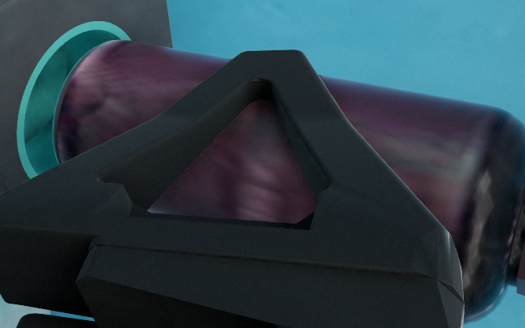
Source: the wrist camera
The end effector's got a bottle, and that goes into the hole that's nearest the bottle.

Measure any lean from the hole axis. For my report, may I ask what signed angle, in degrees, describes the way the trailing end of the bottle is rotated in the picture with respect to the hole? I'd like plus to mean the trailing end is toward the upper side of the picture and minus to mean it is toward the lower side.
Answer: +5°
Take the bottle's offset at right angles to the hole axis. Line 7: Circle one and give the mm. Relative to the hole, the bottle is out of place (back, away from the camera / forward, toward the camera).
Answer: Back, away from the camera, 3.1 mm
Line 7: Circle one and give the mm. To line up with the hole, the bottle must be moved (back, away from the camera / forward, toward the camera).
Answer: Forward, toward the camera, 3.1 mm
